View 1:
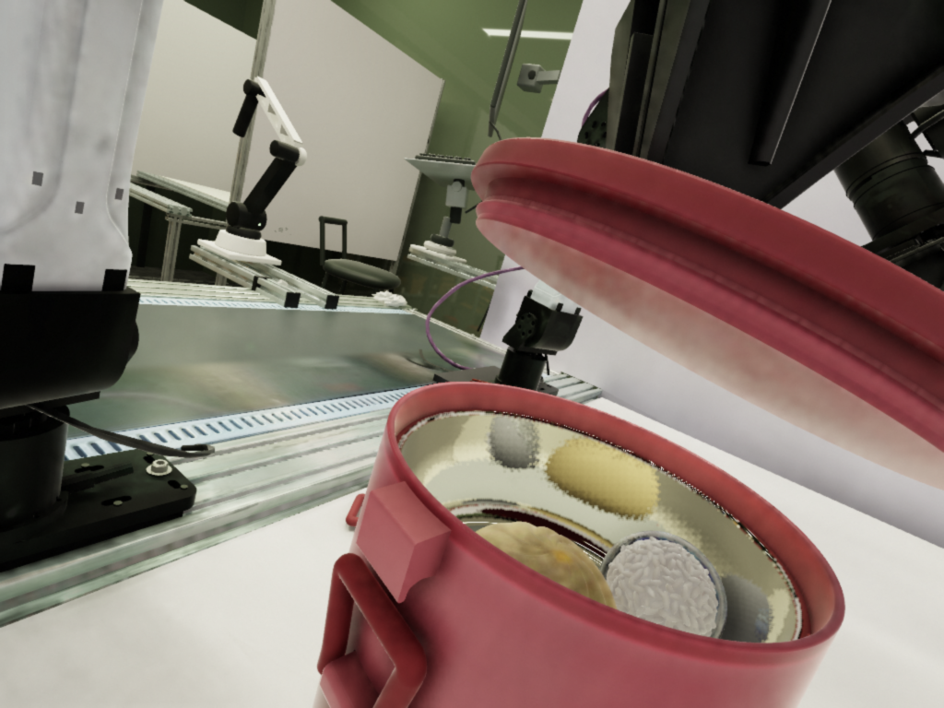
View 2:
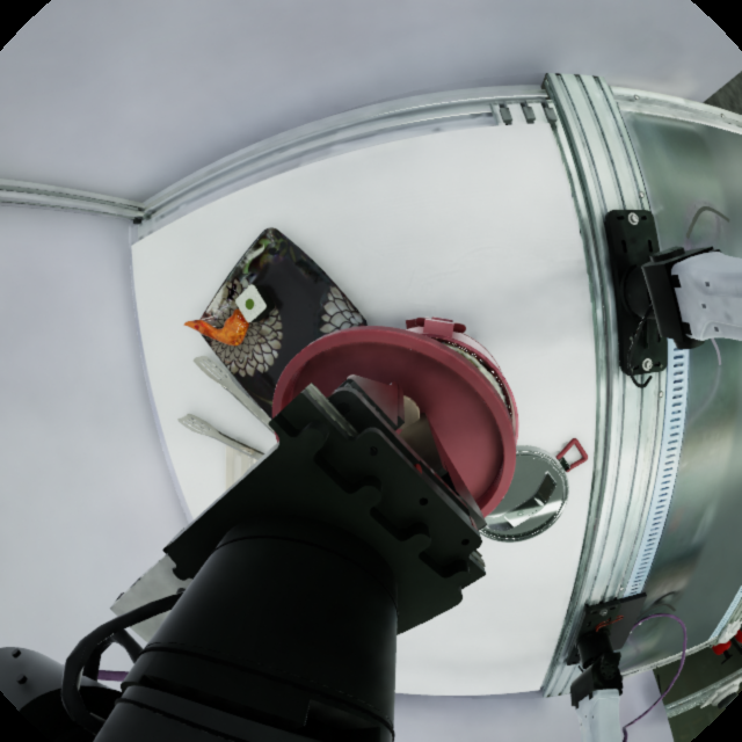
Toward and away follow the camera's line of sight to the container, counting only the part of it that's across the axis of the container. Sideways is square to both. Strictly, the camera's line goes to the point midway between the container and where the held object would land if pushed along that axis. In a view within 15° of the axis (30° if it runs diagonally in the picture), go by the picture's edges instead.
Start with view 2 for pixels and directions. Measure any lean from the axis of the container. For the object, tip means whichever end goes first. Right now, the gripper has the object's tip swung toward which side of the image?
Right
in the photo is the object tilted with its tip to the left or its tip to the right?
right
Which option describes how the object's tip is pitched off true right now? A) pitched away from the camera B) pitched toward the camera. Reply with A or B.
B
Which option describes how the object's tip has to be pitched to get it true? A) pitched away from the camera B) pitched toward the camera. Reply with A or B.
A
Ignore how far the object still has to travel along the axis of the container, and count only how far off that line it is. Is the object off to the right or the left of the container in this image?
The left
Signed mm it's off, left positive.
17.1 mm
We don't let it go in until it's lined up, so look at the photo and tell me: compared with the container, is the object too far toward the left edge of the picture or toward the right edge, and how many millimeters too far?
Toward the left edge, 17.1 mm
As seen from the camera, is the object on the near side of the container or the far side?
near
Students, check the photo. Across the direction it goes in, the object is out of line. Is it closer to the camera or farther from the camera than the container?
Closer
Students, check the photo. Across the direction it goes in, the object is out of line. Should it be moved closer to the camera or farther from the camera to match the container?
Farther
